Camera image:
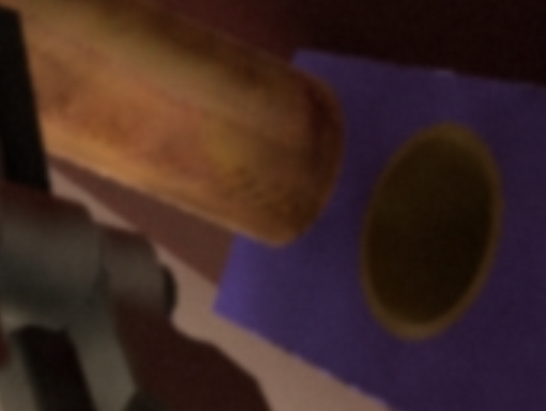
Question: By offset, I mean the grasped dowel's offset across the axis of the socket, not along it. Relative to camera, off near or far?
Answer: Far
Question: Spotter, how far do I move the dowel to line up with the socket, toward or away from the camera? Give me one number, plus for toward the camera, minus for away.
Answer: +9.0 mm
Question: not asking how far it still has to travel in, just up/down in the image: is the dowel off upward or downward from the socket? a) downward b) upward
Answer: b
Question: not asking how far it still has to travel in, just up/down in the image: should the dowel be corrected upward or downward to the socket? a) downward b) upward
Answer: a
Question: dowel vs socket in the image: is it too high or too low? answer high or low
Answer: high
